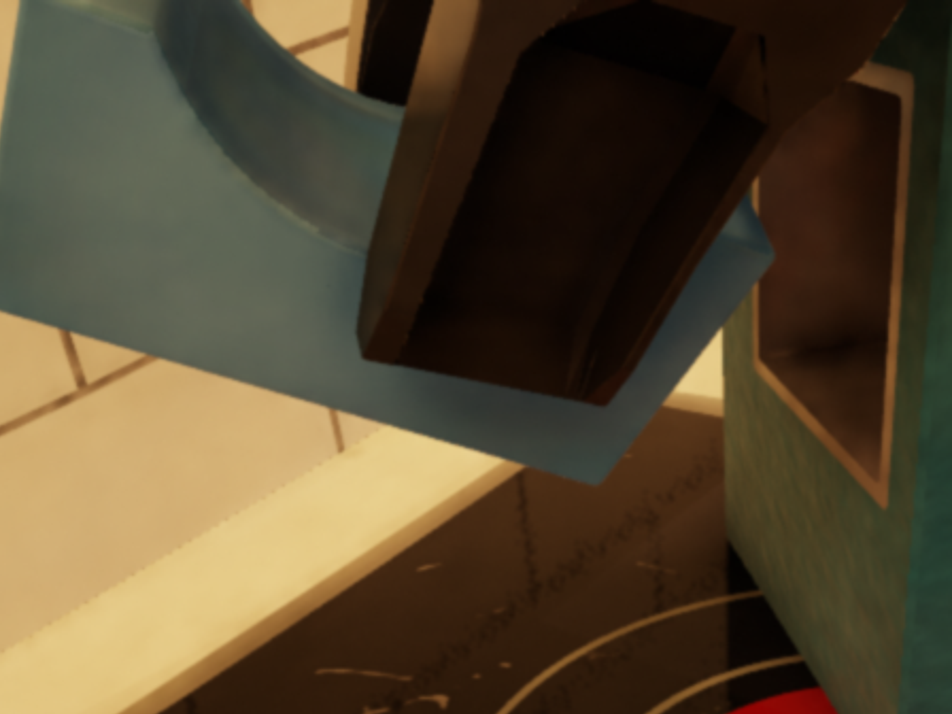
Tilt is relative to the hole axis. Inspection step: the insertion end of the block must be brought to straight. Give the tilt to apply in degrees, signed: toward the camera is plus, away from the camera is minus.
17.7°
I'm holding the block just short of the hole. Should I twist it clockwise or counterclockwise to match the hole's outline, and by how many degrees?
Counterclockwise, 18.0 degrees.
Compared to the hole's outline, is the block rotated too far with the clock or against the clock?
with
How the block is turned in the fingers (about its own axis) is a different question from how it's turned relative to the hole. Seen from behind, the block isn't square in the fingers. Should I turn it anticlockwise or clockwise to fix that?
anticlockwise
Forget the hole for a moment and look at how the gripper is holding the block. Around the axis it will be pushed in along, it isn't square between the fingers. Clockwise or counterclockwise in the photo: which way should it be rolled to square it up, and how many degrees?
counterclockwise, 12.2 degrees
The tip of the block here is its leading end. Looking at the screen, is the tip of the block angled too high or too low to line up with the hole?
Too low
